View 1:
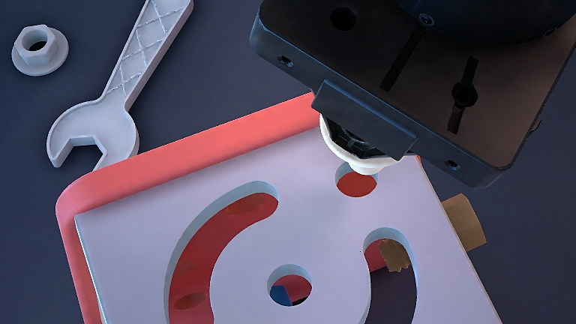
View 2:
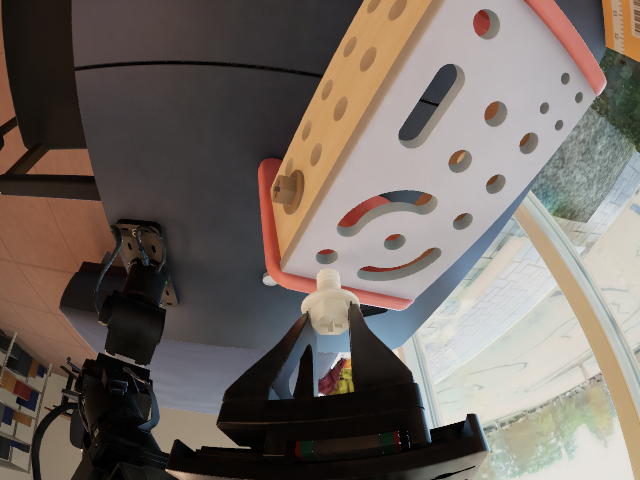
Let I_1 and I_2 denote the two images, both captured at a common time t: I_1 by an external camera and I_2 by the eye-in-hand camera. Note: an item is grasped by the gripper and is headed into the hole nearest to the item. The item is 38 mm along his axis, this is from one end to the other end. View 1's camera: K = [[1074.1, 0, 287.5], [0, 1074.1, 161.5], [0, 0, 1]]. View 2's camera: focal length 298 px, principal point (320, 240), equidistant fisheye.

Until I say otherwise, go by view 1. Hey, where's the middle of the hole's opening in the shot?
(356, 177)
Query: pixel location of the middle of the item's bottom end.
(366, 159)
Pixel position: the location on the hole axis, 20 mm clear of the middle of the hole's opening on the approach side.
(354, 150)
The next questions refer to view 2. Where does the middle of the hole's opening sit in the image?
(326, 257)
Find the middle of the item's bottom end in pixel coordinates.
(328, 273)
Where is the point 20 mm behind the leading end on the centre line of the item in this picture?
(330, 299)
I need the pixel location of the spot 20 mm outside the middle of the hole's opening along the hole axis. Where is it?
(329, 280)
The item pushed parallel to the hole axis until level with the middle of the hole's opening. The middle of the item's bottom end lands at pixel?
(325, 252)
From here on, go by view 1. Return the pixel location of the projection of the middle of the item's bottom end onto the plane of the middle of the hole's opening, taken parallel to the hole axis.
(367, 184)
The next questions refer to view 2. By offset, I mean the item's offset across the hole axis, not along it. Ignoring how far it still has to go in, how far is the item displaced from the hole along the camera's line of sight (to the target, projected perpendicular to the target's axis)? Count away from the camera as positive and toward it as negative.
-4.9 mm
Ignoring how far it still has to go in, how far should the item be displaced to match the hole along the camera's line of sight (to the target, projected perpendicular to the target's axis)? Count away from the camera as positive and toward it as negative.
+4.9 mm
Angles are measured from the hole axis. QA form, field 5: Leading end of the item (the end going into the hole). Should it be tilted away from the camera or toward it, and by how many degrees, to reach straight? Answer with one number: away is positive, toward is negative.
-5°
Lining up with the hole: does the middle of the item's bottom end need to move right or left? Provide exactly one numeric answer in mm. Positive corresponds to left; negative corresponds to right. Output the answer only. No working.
-0.3
